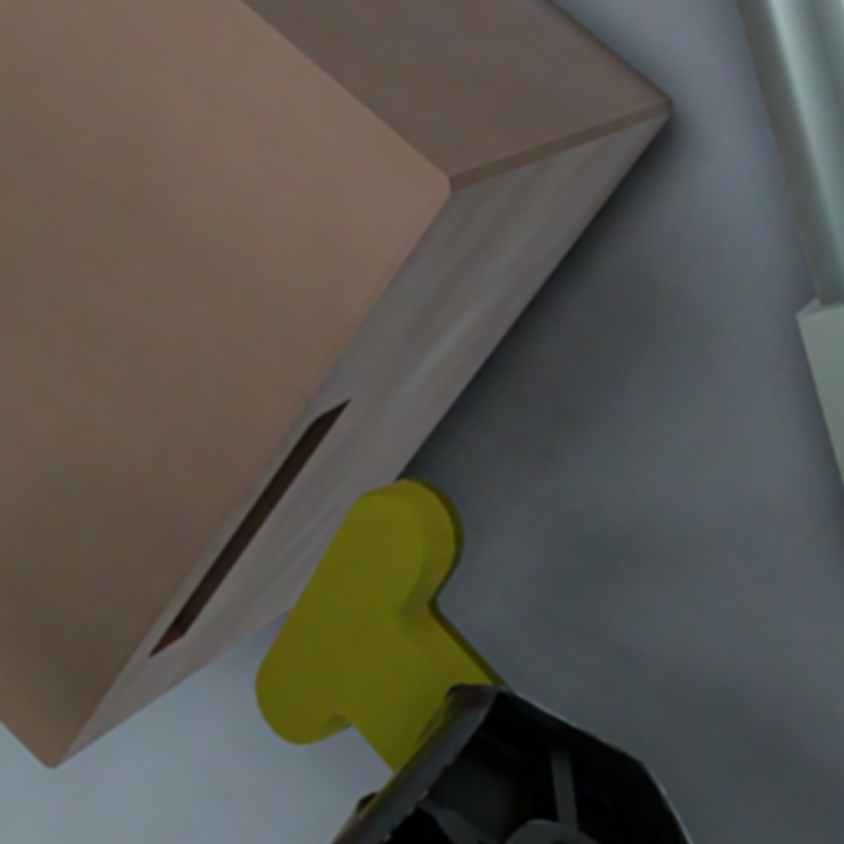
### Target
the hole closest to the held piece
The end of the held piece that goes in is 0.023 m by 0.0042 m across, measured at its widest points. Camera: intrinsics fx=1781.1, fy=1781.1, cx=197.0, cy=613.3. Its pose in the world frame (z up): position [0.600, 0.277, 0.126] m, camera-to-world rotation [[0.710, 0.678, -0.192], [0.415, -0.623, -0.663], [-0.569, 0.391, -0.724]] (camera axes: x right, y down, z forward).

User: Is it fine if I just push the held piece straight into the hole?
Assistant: No. Tilt the held piece's back end 5 deg toward the top of the picture and 10 deg away from the viewer, pivoting on its leading end. Roll it 7 deg clockwise, as seen from its back end. Move the held piece 1 mm toward the bottom of the picture and 2 mm toward the viewer. Then push it straight in.
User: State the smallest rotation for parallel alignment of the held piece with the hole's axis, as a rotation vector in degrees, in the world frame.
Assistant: [0, 11, -2]
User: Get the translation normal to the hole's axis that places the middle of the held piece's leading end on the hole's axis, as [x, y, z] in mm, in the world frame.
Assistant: [0.0, 0.0, 2.1]
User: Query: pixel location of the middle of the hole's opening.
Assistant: (244, 535)
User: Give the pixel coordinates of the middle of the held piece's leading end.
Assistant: (317, 577)
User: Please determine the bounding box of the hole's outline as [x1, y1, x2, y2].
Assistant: [144, 397, 352, 661]
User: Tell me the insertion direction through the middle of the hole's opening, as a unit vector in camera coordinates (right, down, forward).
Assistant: [-0.71, -0.68, 0.19]
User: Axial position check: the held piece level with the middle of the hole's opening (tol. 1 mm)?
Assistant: no
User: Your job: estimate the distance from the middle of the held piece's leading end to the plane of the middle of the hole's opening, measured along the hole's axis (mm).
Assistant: 5 mm
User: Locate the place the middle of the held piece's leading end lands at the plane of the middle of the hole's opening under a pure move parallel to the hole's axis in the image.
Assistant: (260, 524)
